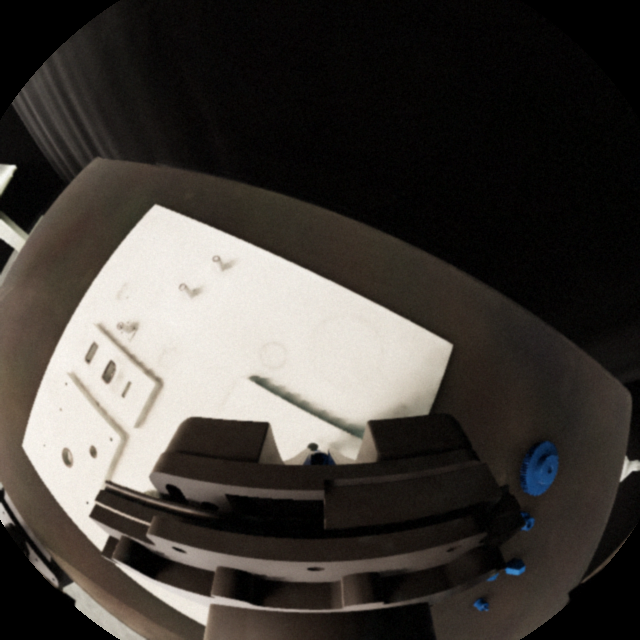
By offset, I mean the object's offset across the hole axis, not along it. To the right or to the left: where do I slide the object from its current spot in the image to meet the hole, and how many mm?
To the left, 3.2 mm
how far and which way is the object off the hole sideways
3.2 mm right
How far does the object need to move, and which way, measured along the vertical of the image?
3.1 mm toward the top
